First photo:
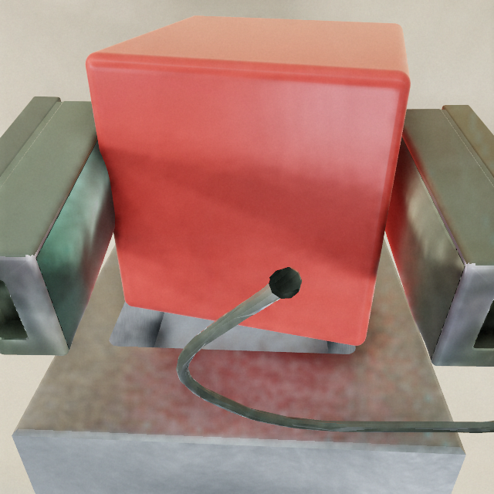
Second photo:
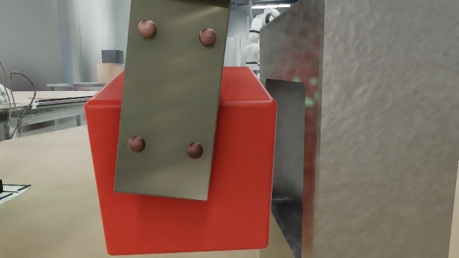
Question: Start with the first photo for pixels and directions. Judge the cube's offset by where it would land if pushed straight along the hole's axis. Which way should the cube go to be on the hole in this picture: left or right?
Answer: left
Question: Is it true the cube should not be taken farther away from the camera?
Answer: No
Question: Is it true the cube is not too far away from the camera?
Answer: Yes
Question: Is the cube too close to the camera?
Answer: Yes.
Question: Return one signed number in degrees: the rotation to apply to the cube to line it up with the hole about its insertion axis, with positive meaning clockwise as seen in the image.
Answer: -11.5
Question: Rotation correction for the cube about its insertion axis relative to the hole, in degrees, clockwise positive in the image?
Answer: -11.5
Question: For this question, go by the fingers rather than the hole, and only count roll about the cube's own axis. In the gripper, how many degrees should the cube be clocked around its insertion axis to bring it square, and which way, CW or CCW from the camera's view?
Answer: 13.2° CCW
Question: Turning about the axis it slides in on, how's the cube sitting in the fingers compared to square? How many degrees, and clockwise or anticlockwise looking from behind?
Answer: 13.2 degrees clockwise
